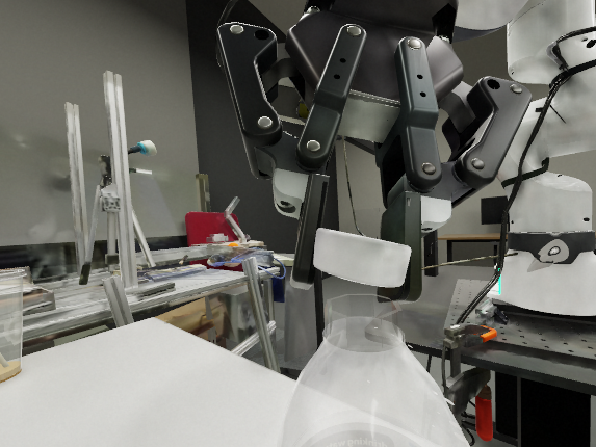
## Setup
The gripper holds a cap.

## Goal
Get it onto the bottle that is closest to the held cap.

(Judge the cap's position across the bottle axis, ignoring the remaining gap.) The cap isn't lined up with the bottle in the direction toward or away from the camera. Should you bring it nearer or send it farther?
Nearer
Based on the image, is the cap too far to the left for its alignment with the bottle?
Yes
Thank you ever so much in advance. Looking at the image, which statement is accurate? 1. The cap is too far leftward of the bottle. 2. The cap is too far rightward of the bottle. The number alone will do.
1
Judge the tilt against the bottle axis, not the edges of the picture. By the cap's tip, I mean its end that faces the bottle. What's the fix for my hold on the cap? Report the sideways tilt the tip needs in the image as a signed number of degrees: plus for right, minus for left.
15°
